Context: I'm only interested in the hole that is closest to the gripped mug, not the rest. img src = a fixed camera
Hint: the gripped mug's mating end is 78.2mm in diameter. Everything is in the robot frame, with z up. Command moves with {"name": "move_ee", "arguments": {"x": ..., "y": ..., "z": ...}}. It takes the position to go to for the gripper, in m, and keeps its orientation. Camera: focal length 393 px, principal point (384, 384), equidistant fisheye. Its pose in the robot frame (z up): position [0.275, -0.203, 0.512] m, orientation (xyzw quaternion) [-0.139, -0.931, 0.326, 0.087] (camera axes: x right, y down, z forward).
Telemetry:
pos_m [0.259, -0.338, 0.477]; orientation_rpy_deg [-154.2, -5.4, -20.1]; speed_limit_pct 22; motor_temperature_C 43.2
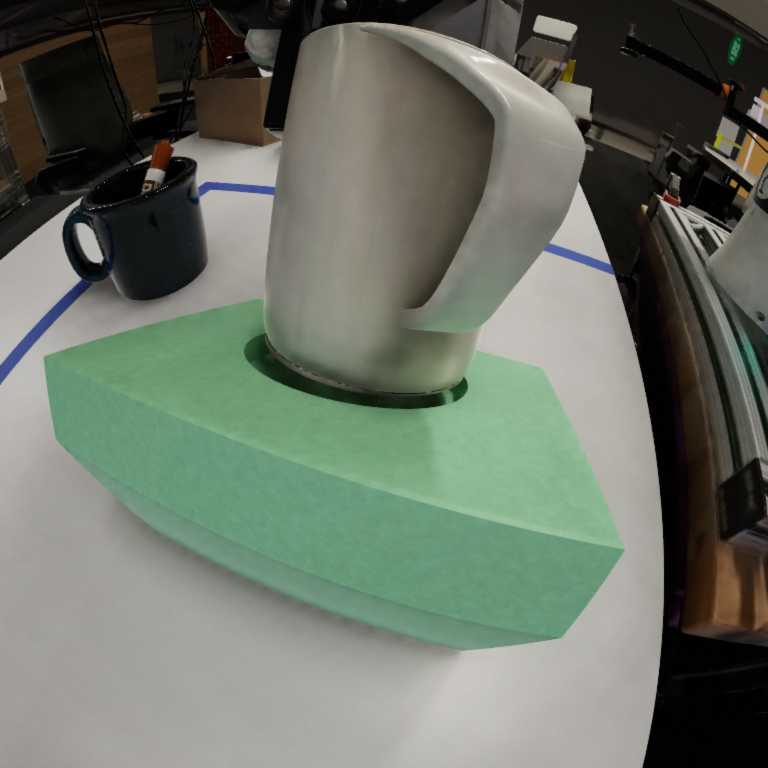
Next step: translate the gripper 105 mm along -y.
{"name": "move_ee", "arguments": {"x": 0.259, "y": -0.443, "z": 0.477}}
